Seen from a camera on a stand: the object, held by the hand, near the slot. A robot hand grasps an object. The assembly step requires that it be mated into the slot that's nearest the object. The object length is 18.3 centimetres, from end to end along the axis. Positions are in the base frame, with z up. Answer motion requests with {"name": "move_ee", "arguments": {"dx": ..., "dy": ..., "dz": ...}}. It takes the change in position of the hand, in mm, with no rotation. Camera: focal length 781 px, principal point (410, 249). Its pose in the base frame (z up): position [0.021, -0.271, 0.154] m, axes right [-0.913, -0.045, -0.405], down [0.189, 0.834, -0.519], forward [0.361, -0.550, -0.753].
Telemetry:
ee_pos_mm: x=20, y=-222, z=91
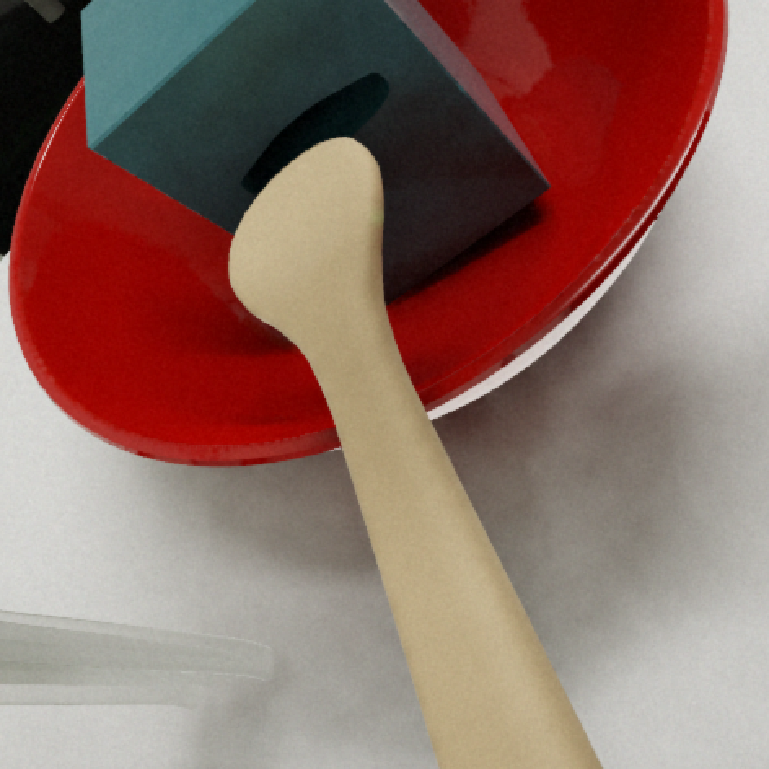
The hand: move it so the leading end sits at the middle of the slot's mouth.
{"name": "move_ee", "arguments": {"dx": 1, "dy": -16, "dz": -8}}
